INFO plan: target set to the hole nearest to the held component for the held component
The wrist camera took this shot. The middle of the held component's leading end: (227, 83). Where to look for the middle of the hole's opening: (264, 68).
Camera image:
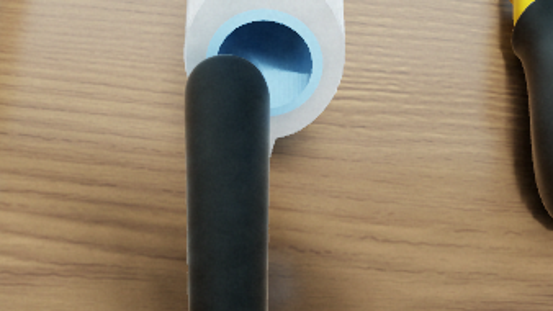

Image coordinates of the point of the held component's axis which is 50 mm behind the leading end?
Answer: (227, 274)
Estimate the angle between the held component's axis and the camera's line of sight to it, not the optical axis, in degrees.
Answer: 38°
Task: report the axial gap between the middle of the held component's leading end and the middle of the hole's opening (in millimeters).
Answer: 0.5 mm
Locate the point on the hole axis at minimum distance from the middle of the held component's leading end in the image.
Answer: (264, 69)
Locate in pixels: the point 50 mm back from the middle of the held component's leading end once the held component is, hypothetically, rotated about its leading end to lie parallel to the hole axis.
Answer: (221, 272)
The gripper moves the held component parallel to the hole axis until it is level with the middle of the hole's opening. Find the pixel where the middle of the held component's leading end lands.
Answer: (227, 81)
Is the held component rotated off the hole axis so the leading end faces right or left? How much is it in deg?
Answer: Left, 1°
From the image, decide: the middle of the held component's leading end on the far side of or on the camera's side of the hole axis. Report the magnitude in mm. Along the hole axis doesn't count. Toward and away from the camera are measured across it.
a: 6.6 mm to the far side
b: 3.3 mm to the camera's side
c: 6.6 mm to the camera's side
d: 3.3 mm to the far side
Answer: d
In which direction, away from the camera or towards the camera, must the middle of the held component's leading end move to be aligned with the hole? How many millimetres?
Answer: Towards, 3.3 mm
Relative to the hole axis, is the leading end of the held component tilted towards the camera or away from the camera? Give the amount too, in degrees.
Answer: Towards, 1°
